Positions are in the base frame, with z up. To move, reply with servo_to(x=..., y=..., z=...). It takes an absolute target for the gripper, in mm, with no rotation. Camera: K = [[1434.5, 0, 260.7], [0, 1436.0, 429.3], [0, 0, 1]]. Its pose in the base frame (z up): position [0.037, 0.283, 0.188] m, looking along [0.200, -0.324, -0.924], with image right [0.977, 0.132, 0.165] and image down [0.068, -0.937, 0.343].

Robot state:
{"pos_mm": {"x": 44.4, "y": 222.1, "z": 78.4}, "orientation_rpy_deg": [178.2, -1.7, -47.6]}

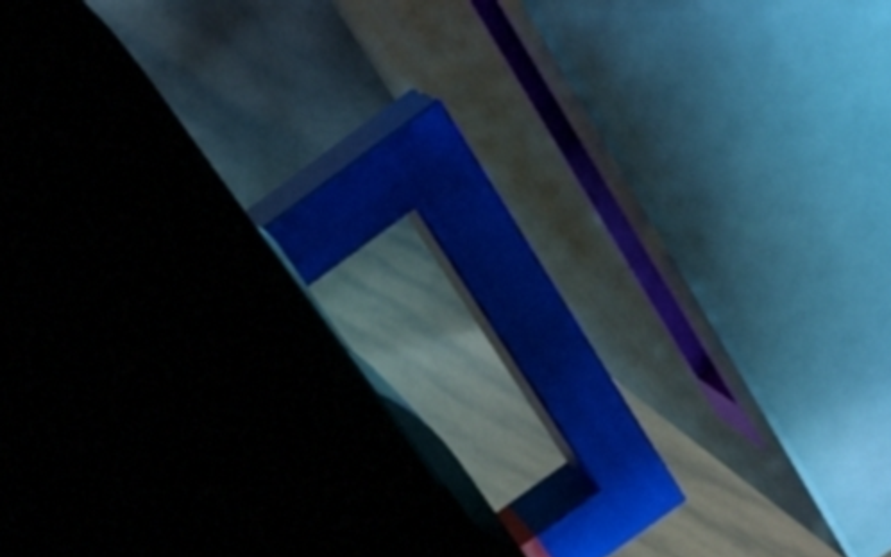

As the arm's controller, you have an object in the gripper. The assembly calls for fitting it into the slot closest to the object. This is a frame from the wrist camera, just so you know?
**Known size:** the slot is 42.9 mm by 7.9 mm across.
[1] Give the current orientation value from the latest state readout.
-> [178.2, -1.7, -47.6]

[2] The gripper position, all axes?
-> {"x": 44.4, "y": 222.1, "z": 78.4}
